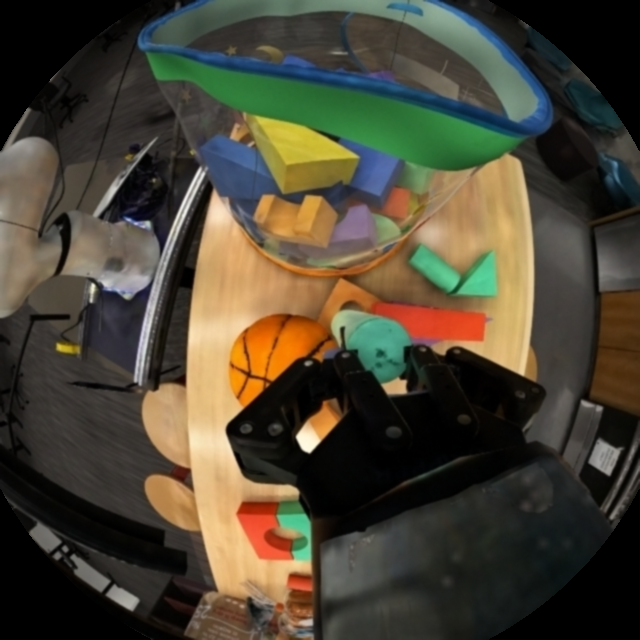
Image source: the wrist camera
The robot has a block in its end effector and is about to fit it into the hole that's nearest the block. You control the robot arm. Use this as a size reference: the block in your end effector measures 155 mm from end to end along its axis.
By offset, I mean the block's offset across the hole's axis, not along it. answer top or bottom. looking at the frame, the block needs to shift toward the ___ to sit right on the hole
top
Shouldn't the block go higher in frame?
Yes
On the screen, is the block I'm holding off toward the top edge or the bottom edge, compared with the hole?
bottom
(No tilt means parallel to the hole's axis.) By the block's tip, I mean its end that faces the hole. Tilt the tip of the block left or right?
Right
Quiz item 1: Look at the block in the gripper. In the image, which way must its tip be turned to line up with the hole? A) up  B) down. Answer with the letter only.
B
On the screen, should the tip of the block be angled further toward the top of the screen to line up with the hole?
No
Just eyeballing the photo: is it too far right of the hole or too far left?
It's too far left.
